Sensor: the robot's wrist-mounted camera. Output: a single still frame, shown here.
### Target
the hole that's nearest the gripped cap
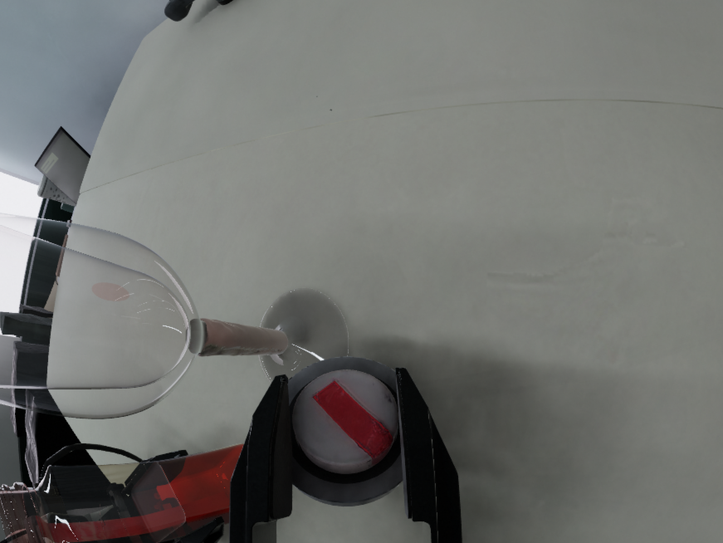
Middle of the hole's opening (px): (346,424)
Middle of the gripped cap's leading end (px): (346,426)
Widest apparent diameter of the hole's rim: 104 px
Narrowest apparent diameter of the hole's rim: 95 px
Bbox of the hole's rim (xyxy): [294, 378, 397, 473]
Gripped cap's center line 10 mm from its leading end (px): (345,418)
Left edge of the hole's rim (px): (294,426)
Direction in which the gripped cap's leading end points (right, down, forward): [0.08, 0.72, 0.69]
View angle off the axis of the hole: 18 deg
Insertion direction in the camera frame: [0.06, 0.71, 0.70]
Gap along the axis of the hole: 2.7 mm
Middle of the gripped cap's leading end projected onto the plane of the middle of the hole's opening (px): (346,428)
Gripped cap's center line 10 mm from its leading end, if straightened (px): (345,419)
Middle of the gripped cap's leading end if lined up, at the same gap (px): (346,422)
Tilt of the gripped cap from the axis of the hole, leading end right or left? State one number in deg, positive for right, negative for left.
1
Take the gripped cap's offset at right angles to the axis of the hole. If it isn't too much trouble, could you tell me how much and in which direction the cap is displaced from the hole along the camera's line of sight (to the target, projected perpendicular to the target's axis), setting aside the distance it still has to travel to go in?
1.9 mm toward the camera
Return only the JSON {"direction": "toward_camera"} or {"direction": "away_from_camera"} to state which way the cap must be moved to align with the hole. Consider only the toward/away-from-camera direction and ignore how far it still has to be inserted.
{"direction": "away_from_camera"}
